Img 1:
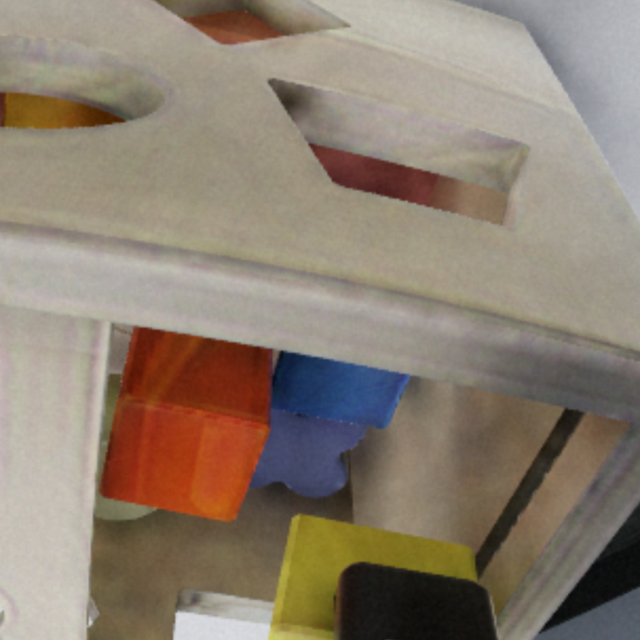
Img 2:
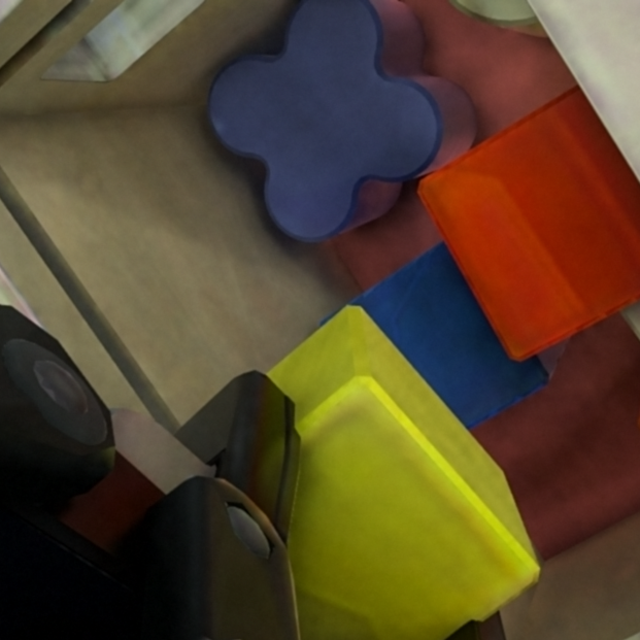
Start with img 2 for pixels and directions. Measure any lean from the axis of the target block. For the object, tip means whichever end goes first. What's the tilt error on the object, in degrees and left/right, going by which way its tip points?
16° left
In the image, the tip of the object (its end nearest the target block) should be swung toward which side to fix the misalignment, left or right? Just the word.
right
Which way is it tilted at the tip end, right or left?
left
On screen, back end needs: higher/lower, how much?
Higher, 5°
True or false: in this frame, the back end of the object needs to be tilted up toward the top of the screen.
True
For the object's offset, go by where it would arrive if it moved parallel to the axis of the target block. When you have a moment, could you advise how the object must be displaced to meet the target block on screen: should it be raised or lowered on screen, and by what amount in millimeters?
Raised, 2.0 mm
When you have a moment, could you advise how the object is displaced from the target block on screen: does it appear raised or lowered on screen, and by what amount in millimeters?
Lowered, 2.0 mm
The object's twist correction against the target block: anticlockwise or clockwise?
The twist correction is clockwise.
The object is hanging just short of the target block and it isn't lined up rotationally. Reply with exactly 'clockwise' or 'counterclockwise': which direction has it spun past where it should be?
counterclockwise
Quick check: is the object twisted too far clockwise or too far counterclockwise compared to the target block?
counterclockwise
